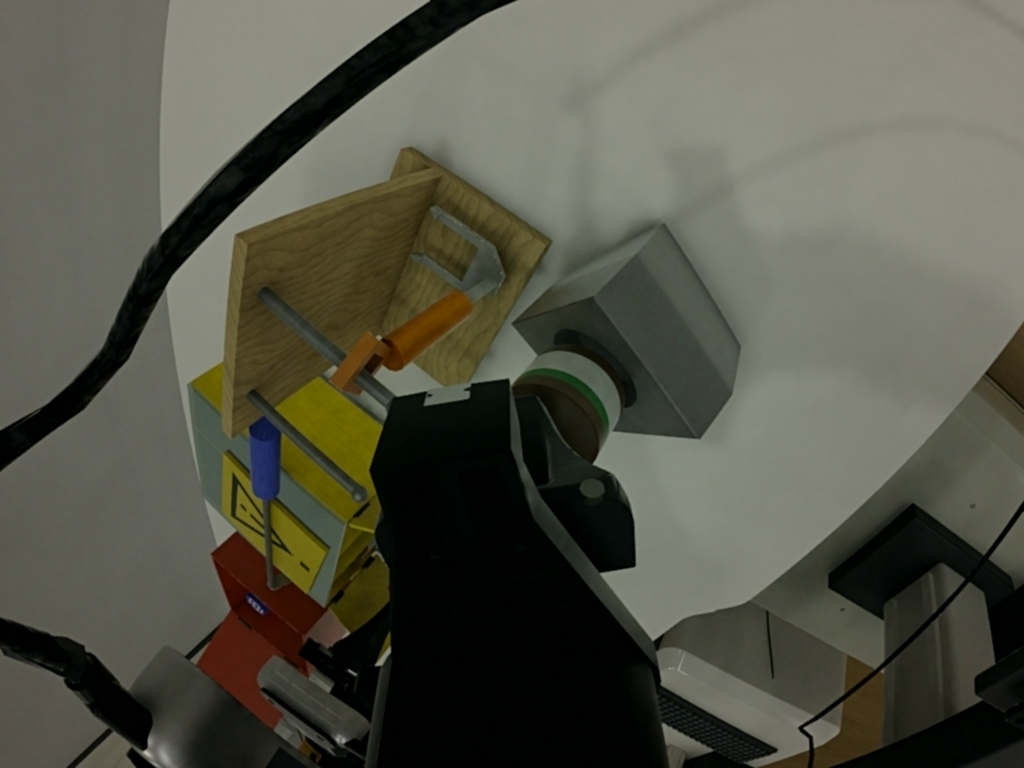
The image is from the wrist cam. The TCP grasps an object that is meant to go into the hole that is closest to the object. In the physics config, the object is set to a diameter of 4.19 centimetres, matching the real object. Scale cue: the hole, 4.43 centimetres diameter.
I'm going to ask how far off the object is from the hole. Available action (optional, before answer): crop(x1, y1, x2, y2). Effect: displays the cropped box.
crop(510, 290, 690, 470)
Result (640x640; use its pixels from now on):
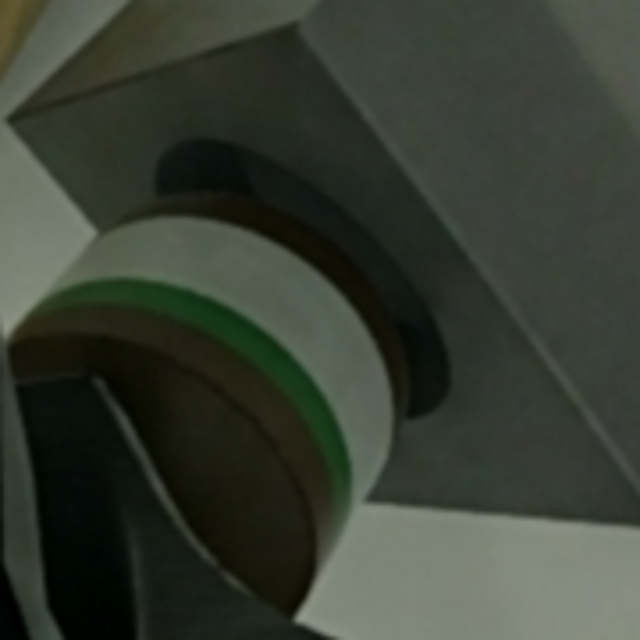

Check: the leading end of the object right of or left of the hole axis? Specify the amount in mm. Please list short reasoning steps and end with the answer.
Leading end at (241, 345), hole at (298, 283)
Gap along the axis ≈ 10.9 mm
Pushed straight in, it lands at (299, 282)
Its miss has a component of 0.4 px right
Scale that way ≈ 8.49 px/mm
Offset = 0.4 / 8.49 = 0.0 mm
So: 0.0 mm

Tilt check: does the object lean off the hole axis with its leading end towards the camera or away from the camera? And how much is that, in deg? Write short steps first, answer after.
If it were straight, the object would be seen about 68° from end-on
It's seen about 40° from end-on
Its rear end leans 68 - 40 = 28° towards the camera, so its leading end points away from the camera
So: away, 28 degrees

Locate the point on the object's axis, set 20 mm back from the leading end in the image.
(172, 442)

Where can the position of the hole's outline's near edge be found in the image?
(356, 219)

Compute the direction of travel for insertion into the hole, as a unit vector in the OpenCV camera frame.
[0.67, -0.68, 0.30]

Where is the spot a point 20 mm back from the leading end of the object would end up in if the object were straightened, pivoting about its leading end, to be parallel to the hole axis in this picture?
(128, 467)
